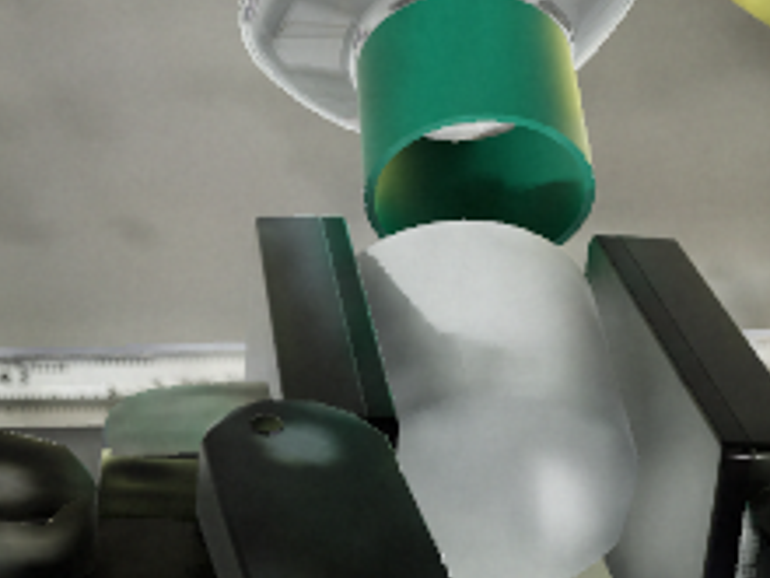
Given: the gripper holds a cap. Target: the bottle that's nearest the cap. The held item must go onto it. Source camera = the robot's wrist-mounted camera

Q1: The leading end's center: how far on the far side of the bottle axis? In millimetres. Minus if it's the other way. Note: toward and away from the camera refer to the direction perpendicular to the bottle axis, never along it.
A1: -3

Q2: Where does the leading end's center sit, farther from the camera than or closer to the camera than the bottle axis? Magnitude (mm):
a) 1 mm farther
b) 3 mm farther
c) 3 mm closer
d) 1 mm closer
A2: c

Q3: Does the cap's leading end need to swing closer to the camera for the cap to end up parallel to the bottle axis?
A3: Yes

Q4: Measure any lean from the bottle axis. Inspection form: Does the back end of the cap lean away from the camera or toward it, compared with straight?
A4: The back end leans 5° toward the camera.

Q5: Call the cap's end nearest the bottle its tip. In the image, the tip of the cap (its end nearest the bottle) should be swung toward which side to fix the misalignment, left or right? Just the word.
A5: right

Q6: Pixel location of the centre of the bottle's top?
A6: [479, 196]

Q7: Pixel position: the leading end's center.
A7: [452, 325]

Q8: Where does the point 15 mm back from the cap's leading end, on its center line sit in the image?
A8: [481, 467]

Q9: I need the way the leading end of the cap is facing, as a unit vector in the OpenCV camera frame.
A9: [0.00, -0.57, 0.82]

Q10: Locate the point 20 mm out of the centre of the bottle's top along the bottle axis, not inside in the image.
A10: [501, 376]

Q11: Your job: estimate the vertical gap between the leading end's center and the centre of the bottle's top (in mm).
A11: 17 mm

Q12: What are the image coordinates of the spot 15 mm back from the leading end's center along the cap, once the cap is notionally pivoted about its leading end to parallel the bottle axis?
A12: [469, 480]

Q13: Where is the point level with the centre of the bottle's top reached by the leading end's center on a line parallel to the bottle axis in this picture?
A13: [436, 173]

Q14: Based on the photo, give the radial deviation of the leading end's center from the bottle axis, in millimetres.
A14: 5 mm
